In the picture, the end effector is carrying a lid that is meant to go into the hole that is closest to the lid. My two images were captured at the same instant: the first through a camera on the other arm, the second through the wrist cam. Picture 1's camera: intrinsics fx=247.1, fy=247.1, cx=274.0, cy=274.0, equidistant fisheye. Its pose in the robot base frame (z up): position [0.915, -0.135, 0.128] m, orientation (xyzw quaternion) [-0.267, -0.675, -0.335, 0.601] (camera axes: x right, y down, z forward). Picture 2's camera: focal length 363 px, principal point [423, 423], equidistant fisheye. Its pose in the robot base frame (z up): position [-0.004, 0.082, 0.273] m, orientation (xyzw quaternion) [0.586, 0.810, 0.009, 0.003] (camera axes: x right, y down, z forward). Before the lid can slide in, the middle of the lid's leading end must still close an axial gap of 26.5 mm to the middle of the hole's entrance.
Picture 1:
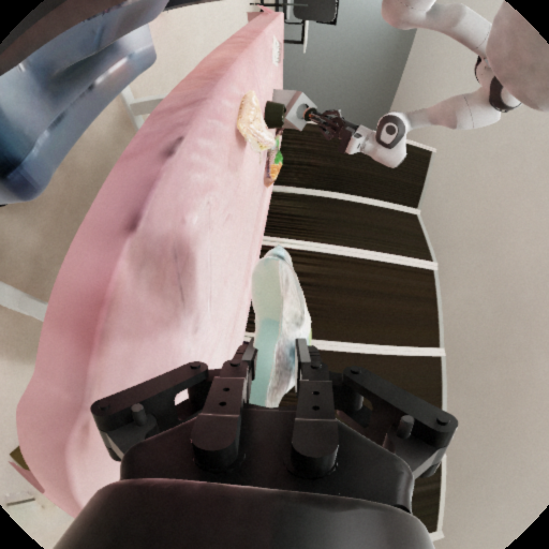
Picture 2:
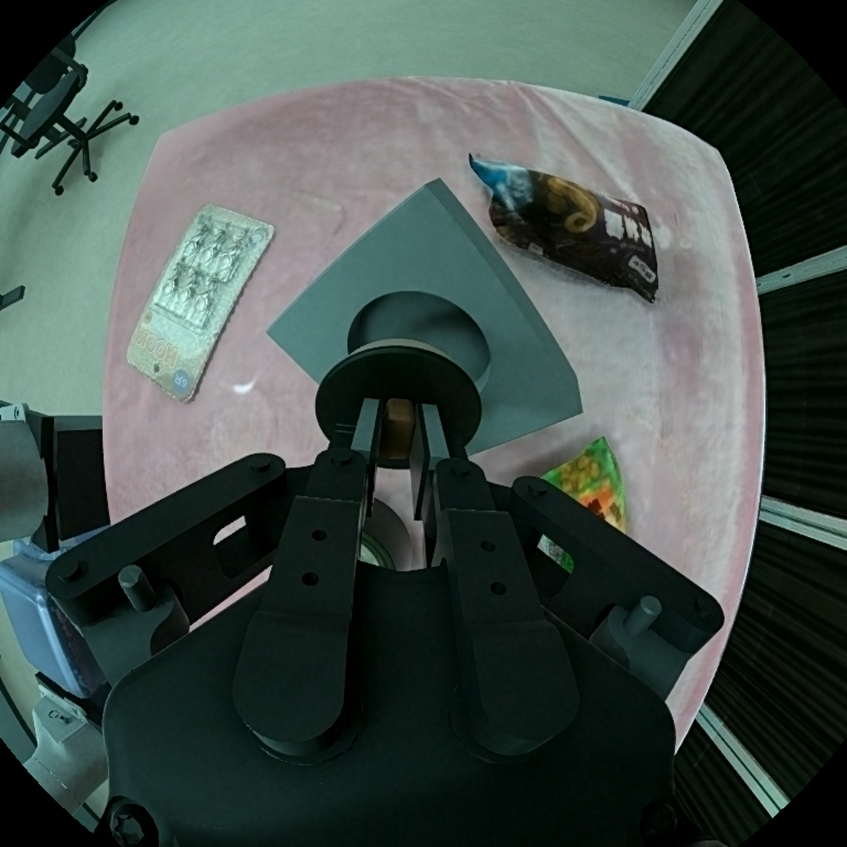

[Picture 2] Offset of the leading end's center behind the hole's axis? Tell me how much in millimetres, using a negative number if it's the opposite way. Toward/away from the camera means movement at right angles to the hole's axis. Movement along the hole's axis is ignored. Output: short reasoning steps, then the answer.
Picture 2: leading end at [399, 394], hole at [416, 359]
Picture 1: leading end at [308, 113], hole at [302, 111]
Let g be the gap along the axis, d the offset away from picture 2's camera, and s the offset to the right in picture 2
s ≈ -0.8 mm
In picture 2 it looks 15.0 mm out along the axis: 0.59 g + 0.81 d = 15.0
In picture 1 it looks 19.6 mm out along the axis: 0.72 g - 0.68 d + 0.13 s = 19.6
Solving: g = 26.6 mm, d = -0.8 mm
=> -0.8
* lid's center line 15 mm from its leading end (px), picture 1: [311, 114]
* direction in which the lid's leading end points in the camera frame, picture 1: [-0.61, -0.74, 0.28]
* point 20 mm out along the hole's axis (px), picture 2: [404, 386]
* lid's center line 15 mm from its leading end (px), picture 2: [397, 422]
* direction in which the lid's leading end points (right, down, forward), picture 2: [-0.01, -0.72, 0.70]
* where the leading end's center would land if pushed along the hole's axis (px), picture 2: [415, 356]
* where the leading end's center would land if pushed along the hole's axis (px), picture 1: [303, 111]
